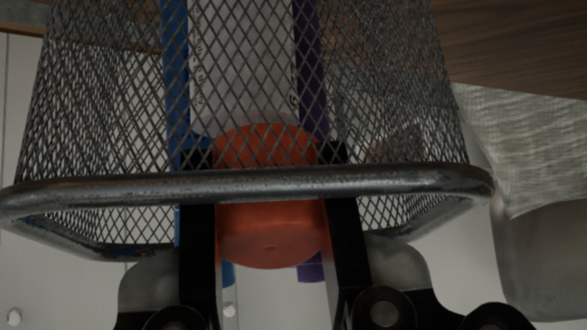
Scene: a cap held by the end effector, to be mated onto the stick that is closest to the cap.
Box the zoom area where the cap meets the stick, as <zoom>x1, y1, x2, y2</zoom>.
<zoom>110, 30, 390, 310</zoom>
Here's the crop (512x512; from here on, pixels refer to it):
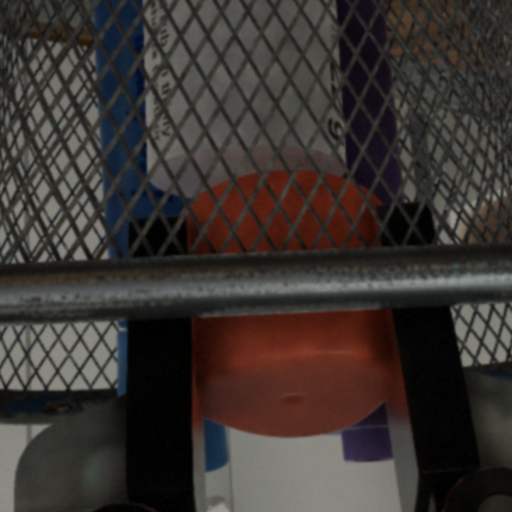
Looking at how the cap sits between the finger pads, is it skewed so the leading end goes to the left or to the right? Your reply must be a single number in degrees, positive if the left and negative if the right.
-1.0
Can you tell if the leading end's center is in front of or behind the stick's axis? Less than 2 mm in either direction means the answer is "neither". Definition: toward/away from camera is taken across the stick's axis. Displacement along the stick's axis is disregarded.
neither
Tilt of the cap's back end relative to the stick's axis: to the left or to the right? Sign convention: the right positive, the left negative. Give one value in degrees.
+0.5
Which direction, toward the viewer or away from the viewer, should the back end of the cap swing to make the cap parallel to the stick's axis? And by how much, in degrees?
16.8 degrees away
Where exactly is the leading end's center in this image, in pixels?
(282, 227)
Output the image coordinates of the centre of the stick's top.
(247, 175)
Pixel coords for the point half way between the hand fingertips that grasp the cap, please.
(282, 255)
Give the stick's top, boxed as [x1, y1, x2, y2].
[148, 145, 346, 201]
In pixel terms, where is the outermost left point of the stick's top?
(147, 180)
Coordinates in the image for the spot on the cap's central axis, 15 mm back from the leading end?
(288, 329)
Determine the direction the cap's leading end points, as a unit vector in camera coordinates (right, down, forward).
[-0.08, -0.87, 0.49]
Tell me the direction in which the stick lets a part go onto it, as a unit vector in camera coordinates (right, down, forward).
[-0.06, -0.97, 0.22]
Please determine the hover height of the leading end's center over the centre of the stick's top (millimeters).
7.4
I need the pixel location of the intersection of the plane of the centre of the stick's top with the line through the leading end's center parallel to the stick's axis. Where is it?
(279, 173)
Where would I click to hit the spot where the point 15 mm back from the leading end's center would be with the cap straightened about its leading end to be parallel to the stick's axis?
(287, 340)
